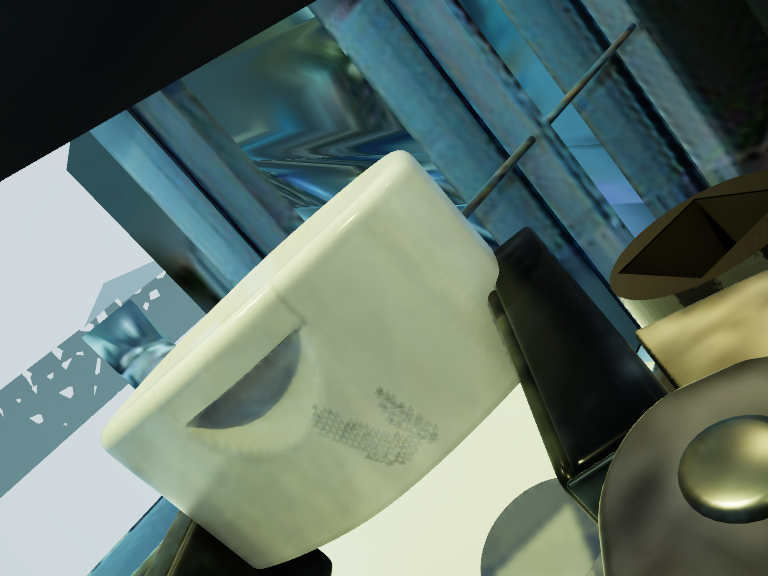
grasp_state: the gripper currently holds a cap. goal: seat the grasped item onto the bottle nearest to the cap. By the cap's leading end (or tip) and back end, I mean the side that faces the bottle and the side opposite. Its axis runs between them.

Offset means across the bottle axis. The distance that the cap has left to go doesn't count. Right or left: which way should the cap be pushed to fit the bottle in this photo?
It should be pushed to the right.
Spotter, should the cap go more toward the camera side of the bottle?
Yes
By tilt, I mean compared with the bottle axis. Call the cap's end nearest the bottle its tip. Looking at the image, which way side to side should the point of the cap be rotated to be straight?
Left
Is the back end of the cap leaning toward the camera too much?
Yes
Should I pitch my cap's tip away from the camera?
No.
